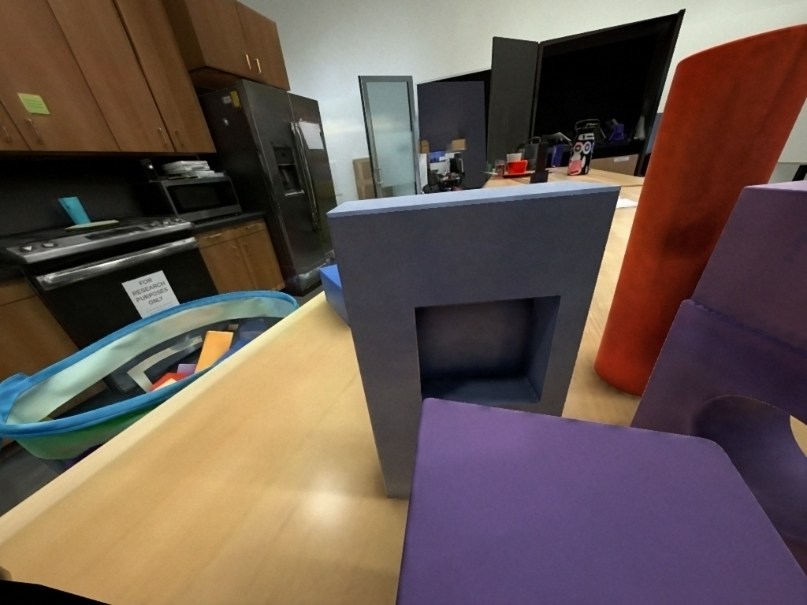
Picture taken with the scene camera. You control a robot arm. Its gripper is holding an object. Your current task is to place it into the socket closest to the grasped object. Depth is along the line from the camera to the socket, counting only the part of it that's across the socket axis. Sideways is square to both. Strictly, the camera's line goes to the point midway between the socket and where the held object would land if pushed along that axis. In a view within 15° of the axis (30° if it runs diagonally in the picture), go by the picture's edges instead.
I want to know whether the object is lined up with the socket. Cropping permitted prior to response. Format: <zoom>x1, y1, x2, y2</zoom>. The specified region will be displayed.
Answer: <zoom>300, 135, 770, 605</zoom>
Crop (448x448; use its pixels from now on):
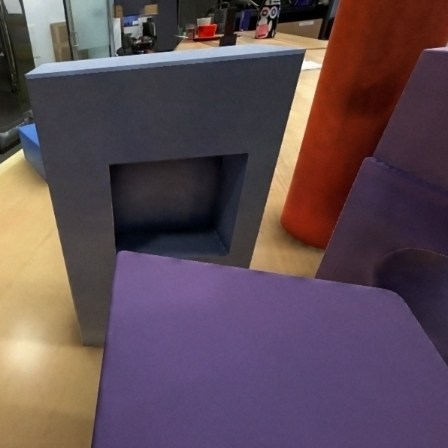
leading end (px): (209, 307)
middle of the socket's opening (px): (174, 214)
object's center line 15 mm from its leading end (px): (224, 415)
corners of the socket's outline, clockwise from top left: (107, 163), (249, 153), (228, 255), (116, 261)
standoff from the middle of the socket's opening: 31 mm
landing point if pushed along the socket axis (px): (171, 206)
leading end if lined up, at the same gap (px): (213, 316)
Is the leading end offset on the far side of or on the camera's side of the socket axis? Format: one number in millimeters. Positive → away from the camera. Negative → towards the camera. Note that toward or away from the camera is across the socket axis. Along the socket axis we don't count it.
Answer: -3
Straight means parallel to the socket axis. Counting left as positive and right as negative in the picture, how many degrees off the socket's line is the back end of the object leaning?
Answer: 15°
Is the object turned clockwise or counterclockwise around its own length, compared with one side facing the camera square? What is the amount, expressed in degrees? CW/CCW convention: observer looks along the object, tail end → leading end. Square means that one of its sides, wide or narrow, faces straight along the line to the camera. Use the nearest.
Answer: clockwise, 18°
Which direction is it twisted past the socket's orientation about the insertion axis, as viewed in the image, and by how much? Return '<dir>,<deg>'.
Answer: clockwise,6
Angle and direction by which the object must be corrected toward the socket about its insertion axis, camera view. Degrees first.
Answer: 6° counterclockwise
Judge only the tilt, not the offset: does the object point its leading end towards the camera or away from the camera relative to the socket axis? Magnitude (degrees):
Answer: towards, 11°
